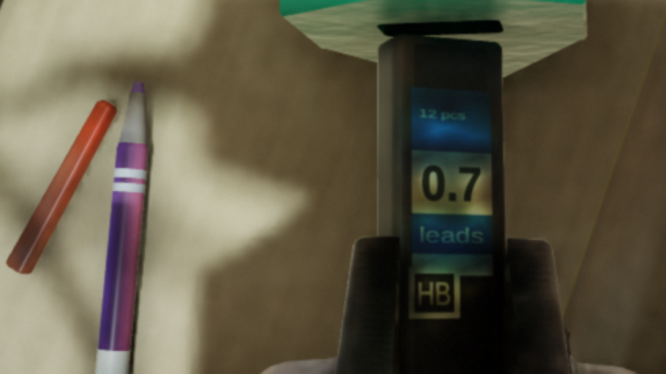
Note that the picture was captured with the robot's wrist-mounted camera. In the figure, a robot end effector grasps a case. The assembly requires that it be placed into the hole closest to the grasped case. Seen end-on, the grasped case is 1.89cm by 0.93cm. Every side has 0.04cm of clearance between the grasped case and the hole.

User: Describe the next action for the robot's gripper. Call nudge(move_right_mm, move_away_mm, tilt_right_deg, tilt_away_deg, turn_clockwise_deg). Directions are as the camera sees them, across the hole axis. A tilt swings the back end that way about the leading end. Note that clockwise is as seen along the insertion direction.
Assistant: nudge(0.2, 0.1, 0, 1, -31)
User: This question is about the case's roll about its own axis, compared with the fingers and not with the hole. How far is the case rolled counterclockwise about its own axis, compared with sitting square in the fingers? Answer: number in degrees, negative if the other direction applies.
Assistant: -23
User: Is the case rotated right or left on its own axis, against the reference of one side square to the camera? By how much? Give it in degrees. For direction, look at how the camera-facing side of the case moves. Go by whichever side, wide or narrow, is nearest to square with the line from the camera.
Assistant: Right, 23°
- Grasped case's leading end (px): (439, 41)
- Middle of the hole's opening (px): (440, 28)
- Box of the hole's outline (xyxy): [374, 19, 504, 37]
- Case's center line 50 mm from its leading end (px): (442, 360)
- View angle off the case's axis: 78°
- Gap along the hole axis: 2.2 mm
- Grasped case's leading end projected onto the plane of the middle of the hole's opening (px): (439, 28)
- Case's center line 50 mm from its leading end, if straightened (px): (442, 360)
